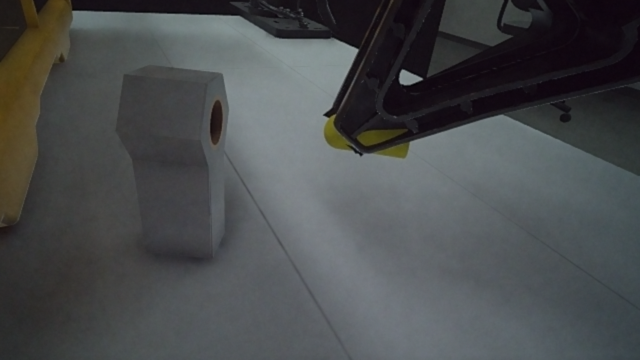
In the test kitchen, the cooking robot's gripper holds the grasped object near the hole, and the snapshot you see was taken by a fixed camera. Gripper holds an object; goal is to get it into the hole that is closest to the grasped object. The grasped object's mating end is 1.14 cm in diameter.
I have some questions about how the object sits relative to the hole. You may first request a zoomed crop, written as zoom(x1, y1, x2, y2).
zoom(180, 10, 430, 260)
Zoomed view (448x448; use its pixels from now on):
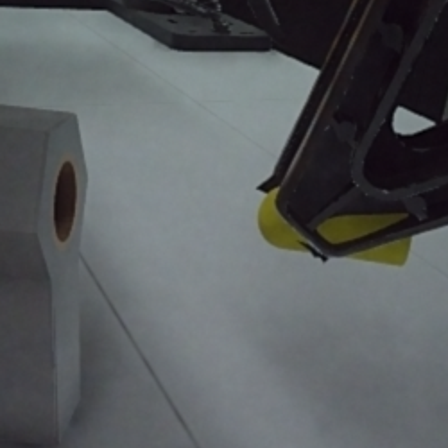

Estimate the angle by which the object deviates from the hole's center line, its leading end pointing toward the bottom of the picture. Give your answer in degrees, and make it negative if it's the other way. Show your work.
Leading end at (257, 215)
20 mm back along its center line: (378, 225)
If it were straight, that would be at (376, 228)
The difference has a component of 3.1 px toward the top of the picture
At about 6.11 px/mm, that's 3.1 / 6.11 = 0.5 mm
Its tail end leans asin(0.5 / 20) = 1° that way, so its leading end points toward the bottom of the picture
Answer: 1

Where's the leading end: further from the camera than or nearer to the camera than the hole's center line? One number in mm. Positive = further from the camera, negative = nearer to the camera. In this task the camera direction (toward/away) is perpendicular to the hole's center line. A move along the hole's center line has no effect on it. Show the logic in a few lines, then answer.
Leading end at (257, 215), hole at (65, 202)
Gap along the axis ≈ 29.2 mm
Pushed straight in, it lands at (82, 196)
Its miss has a component of 15.8 px further from the camera
Scale that way ≈ 1.65 px/mm
Offset = 15.8 / 1.65 = 9.6 mm
Answer: 9.6

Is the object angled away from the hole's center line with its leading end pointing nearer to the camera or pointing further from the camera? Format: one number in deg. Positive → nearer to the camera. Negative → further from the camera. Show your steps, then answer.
Leading end at (257, 215)
20 mm back along its center line: (378, 225)
If it were straight, that would be at (376, 228)
The difference has a component of 2.4 px nearer to the camera
At about 1.18 px/mm, that's 2.4 / 1.18 = 2.0 mm
Its tail end leans asin(2.0 / 20) = 6° that way, so its leading end points further from the camera
Answer: -6

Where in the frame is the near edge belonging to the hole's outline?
(53, 201)

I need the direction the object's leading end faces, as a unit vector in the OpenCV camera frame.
[-0.99, -0.09, 0.08]

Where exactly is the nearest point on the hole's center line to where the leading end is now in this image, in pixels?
(257, 223)
